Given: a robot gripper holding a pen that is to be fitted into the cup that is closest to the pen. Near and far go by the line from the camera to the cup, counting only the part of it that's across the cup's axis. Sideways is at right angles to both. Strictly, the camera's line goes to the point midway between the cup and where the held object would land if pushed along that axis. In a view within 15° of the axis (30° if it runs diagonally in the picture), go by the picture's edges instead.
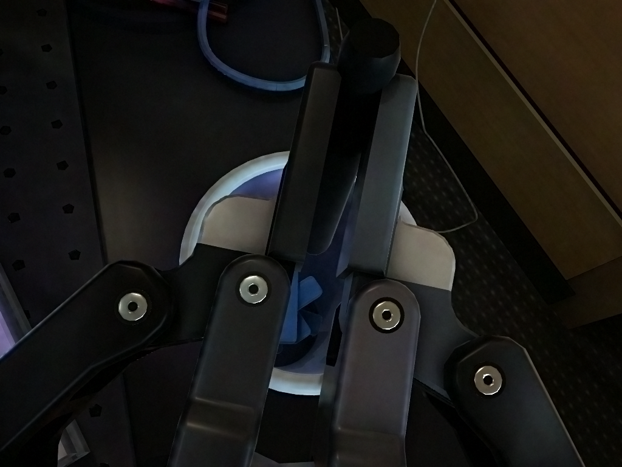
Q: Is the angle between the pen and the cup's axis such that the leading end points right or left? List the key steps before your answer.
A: Leading end at (313, 243)
50 mm back along its center line: (334, 171)
If it were straight, that would be at (350, 175)
The difference has a component of 15.9 px left
At about 3.96 px/mm, that's 15.9 / 3.96 = 4.0 mm
Its rear end leans asin(4.0 / 50) = 5° that way, so its leading end points right
Answer: right
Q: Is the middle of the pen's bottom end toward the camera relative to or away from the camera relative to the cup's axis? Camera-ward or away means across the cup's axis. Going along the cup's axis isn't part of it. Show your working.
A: Leading end at (313, 243), cup at (310, 260)
Gap along the axis ≈ 6.8 mm
Pushed straight in, it lands at (310, 249)
Its miss has a component of 9.0 px away from the camera
Scale that way ≈ 2.67 px/mm
Offset = 9.0 / 2.67 = 3.4 mm
Answer: away
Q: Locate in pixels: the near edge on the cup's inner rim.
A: (253, 362)
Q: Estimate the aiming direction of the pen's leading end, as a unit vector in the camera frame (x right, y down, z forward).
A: [-0.10, 0.38, 0.92]
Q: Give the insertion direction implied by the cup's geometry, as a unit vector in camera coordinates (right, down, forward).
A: [-0.18, 0.35, 0.92]
